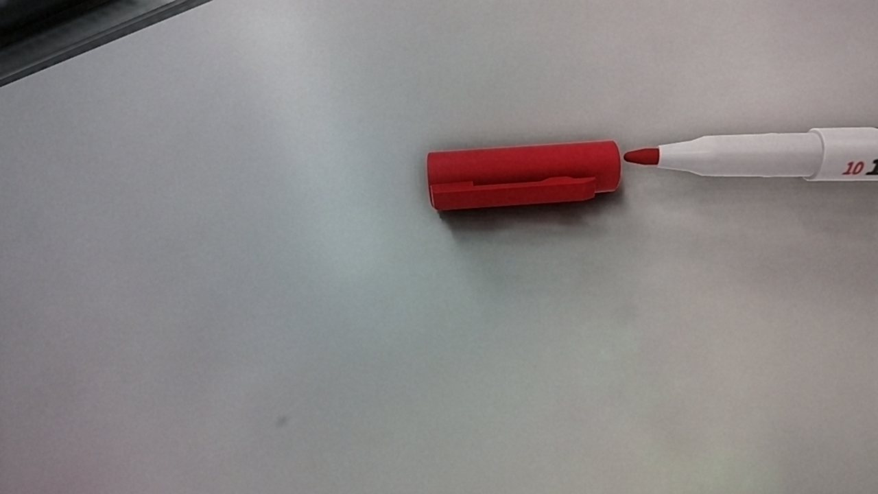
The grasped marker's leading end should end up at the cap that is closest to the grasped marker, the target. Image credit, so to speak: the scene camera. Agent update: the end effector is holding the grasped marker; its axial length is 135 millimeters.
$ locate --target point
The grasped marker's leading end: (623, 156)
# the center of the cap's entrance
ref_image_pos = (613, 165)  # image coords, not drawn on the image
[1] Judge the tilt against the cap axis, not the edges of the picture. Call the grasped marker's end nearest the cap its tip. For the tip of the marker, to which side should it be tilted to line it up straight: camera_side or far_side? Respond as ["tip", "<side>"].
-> ["tip", "camera_side"]
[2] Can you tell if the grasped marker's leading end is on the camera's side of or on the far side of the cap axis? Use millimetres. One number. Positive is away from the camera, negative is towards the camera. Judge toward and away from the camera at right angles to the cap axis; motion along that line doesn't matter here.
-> -4.4
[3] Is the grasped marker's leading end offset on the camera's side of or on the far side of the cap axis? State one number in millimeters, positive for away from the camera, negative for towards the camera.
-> -4.4
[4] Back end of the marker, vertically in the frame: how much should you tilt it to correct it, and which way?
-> 4°, up
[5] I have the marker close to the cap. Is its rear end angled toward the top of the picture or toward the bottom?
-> Bottom
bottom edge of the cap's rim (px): (614, 187)
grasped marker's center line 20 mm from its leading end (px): (727, 155)
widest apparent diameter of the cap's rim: 44 px
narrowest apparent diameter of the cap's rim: 13 px
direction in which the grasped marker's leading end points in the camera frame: [-0.99, -0.01, 0.15]
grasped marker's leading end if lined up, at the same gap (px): (617, 165)
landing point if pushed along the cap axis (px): (619, 157)
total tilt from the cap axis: 8°
